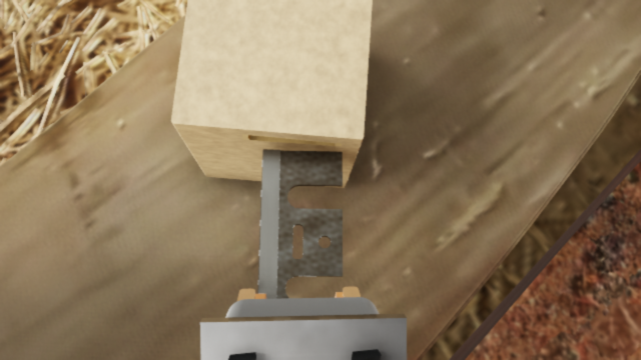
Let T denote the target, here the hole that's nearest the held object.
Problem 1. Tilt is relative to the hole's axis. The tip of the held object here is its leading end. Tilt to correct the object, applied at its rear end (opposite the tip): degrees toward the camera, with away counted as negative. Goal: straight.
-3°

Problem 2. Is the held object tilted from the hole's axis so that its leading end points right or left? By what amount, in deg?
4° left

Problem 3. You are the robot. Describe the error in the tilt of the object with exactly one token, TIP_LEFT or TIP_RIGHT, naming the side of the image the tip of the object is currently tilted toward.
TIP_LEFT

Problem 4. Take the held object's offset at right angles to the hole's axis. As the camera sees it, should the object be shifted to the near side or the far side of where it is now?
the near side
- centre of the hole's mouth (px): [291, 141]
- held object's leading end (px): [302, 151]
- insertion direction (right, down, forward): [0.08, -0.97, 0.22]
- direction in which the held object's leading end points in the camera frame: [0.01, -0.96, 0.27]
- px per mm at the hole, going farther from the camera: 0.9
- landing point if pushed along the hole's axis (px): [303, 143]
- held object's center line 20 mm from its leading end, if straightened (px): [296, 214]
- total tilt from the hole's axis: 5°
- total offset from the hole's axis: 4 mm
